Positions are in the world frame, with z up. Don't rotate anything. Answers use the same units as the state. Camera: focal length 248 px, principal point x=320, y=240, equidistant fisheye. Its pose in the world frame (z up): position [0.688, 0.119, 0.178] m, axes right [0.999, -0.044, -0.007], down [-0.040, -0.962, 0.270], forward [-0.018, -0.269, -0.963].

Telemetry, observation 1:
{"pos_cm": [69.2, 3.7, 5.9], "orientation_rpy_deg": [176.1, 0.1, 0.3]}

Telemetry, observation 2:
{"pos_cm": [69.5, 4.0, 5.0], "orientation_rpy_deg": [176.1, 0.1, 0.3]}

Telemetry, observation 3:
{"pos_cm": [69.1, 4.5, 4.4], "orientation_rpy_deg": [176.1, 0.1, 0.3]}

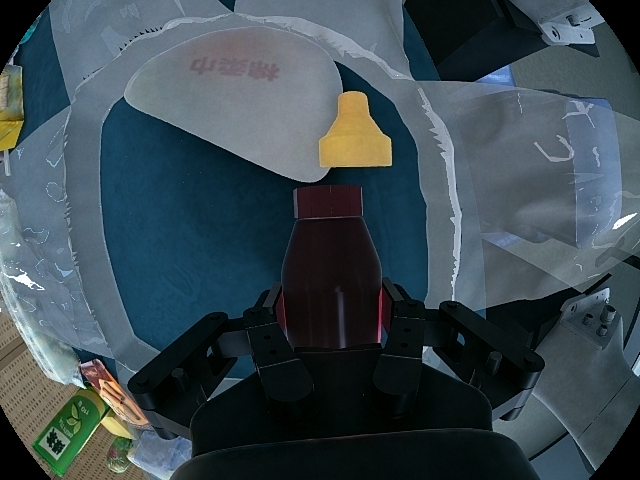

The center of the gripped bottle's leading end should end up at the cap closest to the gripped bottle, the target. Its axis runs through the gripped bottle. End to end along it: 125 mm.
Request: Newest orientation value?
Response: [176.1, 0.1, 0.3]

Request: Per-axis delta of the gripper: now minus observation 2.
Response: [-0.4, 0.5, -0.6]

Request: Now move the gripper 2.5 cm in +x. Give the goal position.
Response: [71.6, 4.5, 4.4]
